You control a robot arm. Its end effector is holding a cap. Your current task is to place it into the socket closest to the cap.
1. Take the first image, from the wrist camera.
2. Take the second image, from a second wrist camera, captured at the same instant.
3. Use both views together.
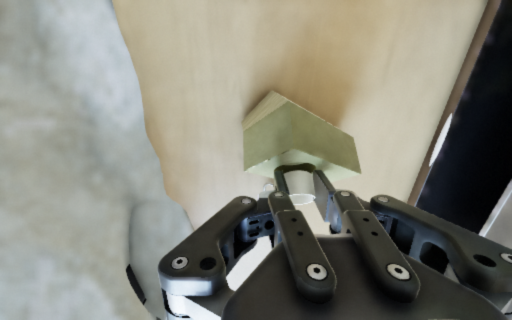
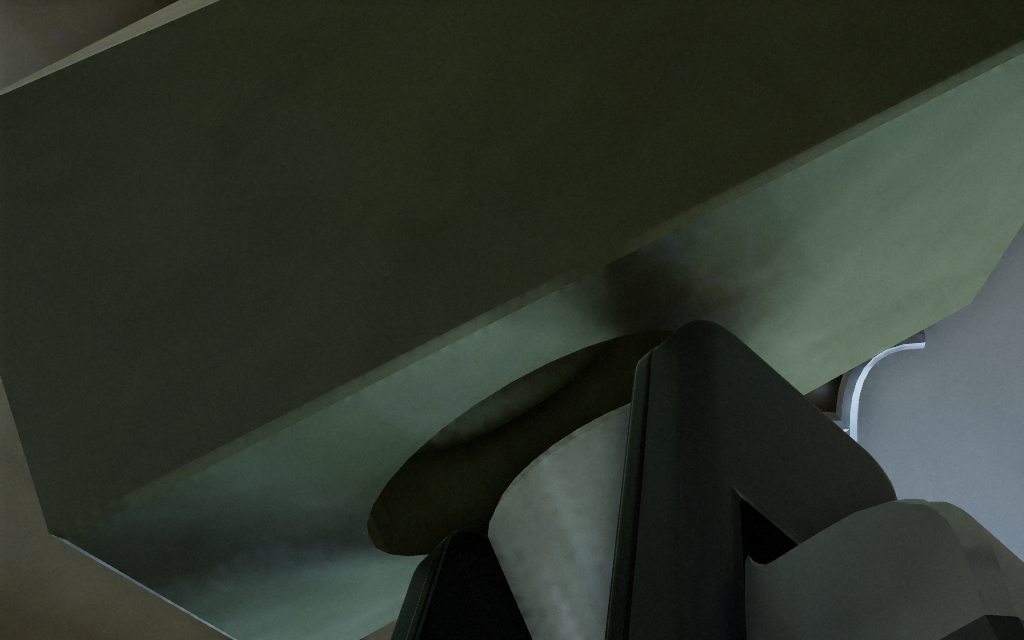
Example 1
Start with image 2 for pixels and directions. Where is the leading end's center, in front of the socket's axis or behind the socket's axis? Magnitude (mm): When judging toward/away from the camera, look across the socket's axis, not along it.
5 mm behind
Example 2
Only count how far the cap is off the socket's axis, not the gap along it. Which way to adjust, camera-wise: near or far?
Near.
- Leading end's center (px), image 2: [621, 469]
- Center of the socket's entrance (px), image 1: [294, 170]
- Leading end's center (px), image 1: [295, 177]
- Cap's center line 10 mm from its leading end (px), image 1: [296, 189]
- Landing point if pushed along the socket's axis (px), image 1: [295, 173]
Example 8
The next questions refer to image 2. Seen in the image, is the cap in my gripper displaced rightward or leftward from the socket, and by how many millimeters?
Rightward, 5 mm
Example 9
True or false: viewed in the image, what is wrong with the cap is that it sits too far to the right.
True
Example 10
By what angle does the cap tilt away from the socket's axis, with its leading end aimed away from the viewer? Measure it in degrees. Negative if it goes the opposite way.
5
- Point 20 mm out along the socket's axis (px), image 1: [297, 196]
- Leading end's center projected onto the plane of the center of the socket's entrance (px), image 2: [602, 438]
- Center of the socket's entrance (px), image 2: [542, 451]
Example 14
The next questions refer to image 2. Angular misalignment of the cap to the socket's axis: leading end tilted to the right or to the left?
Right
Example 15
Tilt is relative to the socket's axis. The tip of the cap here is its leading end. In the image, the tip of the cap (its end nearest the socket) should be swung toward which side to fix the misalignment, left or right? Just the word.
left
